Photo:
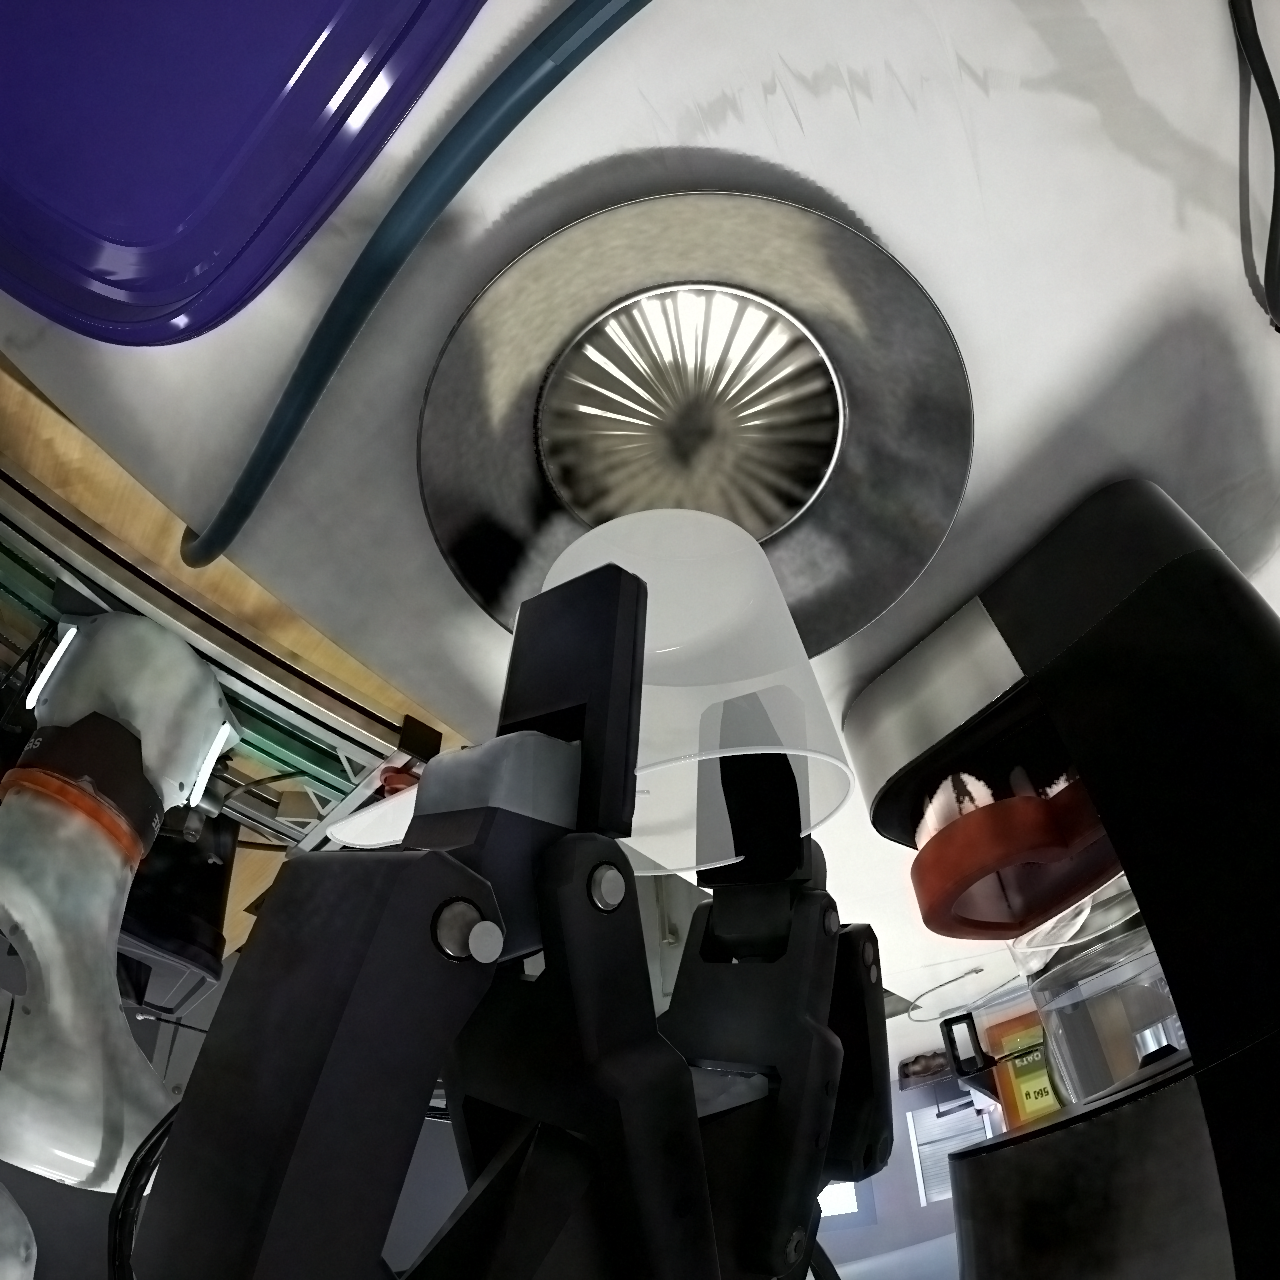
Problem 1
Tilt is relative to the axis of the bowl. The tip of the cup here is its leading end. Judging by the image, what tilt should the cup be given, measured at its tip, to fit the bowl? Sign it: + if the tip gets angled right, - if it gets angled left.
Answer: 3°
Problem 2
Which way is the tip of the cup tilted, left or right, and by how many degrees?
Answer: Left, 3 degrees
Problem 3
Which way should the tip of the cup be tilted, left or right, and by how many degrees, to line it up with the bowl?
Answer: Right, 3 degrees
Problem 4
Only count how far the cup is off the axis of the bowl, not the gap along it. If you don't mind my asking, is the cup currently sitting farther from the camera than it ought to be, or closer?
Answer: farther
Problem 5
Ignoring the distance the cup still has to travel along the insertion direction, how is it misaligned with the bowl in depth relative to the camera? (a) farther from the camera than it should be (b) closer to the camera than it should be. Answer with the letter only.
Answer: a
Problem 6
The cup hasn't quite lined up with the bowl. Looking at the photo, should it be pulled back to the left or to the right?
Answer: It should be pulled back to the right.
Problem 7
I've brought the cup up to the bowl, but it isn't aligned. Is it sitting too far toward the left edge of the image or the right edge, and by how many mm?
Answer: The left edge, 15 mm
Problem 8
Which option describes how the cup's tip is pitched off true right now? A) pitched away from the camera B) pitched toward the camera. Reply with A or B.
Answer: B
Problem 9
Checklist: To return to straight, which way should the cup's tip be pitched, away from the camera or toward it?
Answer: The tip should be pitched 10° away from the camera.
